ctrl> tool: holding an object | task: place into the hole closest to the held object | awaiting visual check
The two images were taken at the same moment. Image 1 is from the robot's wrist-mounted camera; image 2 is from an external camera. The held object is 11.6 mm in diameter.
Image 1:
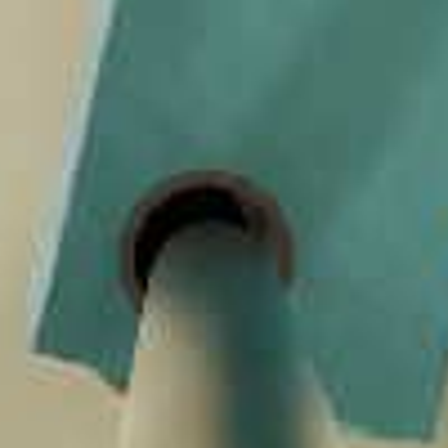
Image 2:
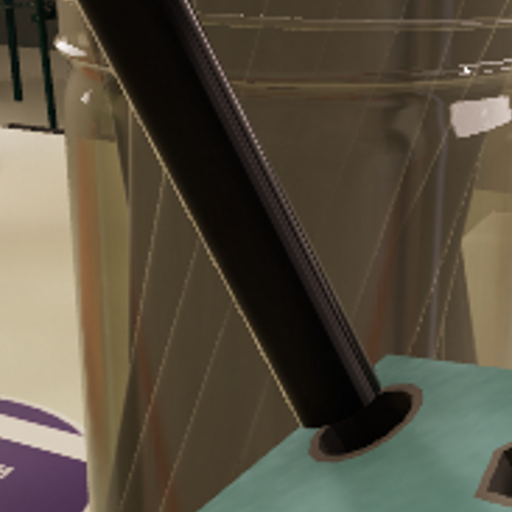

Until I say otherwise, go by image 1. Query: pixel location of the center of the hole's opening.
(206, 258)
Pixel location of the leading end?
(213, 283)
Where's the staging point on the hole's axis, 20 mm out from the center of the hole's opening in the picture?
(225, 271)
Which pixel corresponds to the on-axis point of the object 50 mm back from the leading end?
(218, 340)
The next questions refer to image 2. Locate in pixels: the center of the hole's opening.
(365, 422)
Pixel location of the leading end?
(340, 404)
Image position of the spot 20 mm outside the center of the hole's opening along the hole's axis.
(289, 291)
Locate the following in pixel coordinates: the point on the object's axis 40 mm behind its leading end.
(193, 118)
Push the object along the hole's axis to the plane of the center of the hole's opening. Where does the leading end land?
(352, 424)
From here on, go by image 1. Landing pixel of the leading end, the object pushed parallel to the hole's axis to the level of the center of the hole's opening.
(210, 281)
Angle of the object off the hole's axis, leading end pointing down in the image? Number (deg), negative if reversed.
-1
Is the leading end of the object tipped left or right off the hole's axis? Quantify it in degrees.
right, 4°
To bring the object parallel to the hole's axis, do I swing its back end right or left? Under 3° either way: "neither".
right
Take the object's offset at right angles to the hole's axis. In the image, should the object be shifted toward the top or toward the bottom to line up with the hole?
Toward the top
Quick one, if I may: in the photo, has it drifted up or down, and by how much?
Down, 2 mm
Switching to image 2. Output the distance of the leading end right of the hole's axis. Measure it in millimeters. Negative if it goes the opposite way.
-2
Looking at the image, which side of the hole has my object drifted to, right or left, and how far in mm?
Left, 2 mm
